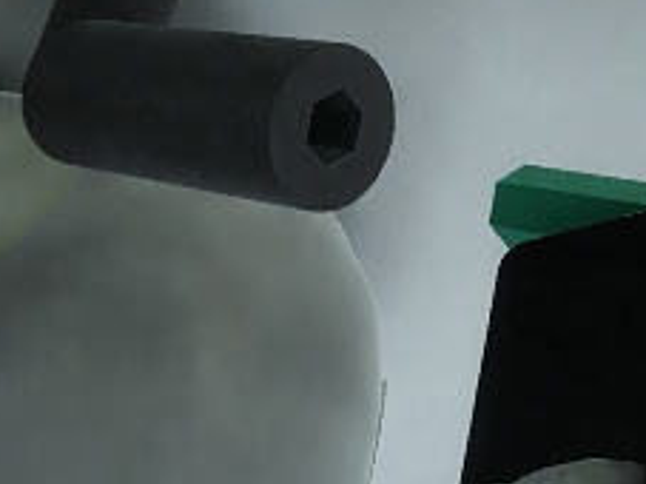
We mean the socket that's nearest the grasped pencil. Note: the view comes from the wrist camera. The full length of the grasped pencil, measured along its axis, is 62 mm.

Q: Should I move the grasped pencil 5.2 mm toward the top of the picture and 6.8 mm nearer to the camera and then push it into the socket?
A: No. That move goes the wrong way. Shift the grasped pencil 5.2 mm toward the top of the picture and 6.8 mm further from the camera. Then guide it straight in.
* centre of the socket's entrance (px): (334, 127)
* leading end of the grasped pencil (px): (513, 206)
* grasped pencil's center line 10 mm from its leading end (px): (593, 219)
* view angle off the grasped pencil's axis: 50°
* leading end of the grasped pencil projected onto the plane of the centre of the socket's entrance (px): (281, 166)
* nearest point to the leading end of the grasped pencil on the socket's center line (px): (564, 160)
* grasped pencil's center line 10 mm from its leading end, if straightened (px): (593, 219)
